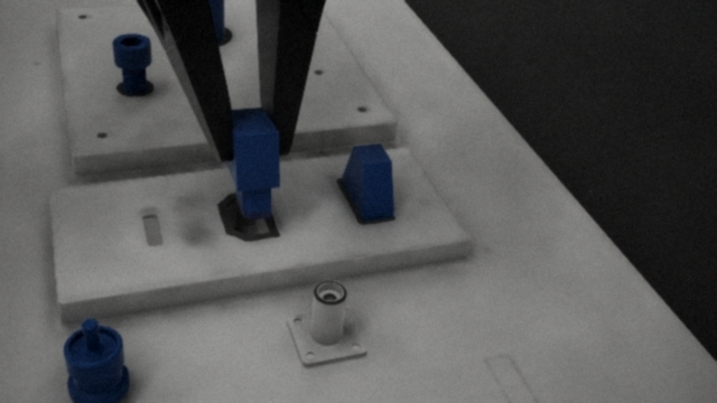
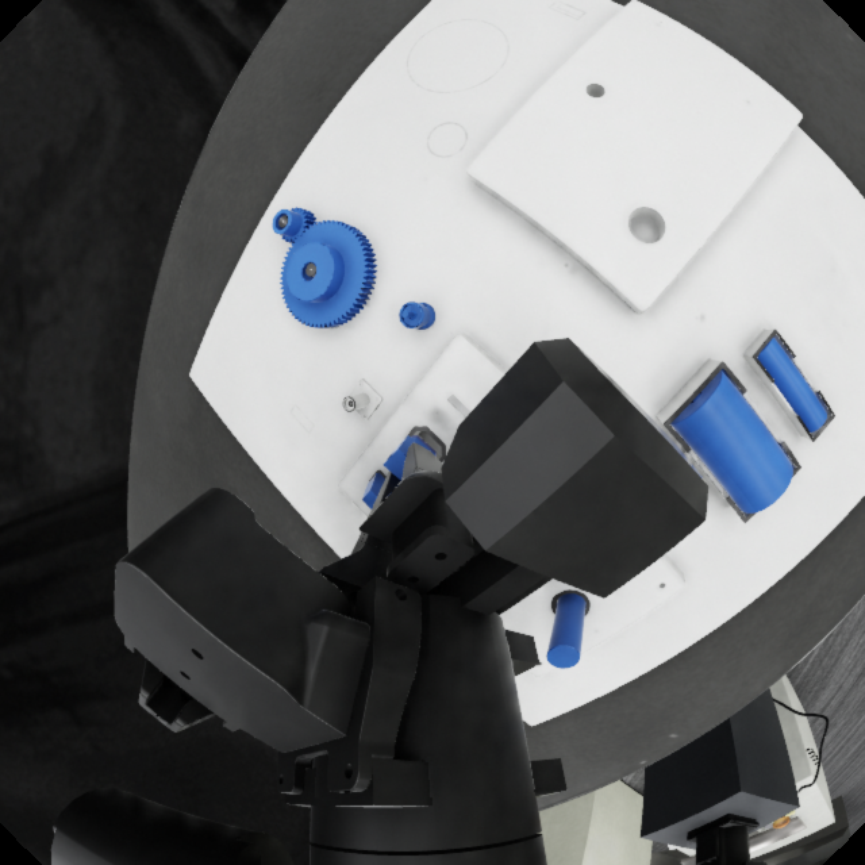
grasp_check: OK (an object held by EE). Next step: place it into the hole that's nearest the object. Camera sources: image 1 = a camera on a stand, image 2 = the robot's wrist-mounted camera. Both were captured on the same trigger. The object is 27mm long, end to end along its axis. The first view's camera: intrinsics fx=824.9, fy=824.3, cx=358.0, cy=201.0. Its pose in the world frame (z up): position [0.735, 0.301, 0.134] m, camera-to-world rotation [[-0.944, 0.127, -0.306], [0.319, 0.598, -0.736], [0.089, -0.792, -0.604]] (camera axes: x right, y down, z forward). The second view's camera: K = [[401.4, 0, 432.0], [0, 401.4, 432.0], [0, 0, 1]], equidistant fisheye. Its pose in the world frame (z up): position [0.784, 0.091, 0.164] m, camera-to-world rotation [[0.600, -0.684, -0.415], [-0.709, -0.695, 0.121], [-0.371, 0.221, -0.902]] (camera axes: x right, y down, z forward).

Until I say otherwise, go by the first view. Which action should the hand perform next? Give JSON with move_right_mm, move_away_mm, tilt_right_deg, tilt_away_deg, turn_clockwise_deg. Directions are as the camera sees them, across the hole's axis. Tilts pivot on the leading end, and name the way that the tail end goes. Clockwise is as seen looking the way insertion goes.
{"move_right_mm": -1.8, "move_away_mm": 0.1, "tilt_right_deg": 2, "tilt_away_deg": -12, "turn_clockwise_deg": 0}
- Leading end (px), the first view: x=252, y=206
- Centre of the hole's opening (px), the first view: x=246, y=215
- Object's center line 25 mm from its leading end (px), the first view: x=250, y=126
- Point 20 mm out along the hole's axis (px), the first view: x=247, y=159
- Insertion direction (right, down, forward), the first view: [-0.09, 0.79, 0.60]
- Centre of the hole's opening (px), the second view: x=427, y=445
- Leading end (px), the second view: x=422, y=448
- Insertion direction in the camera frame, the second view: [0.37, -0.22, 0.90]
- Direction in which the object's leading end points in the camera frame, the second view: [0.22, -0.36, 0.90]
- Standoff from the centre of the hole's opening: 3.5 mm
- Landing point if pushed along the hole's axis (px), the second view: x=424, y=446
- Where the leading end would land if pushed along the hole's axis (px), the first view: x=252, y=215
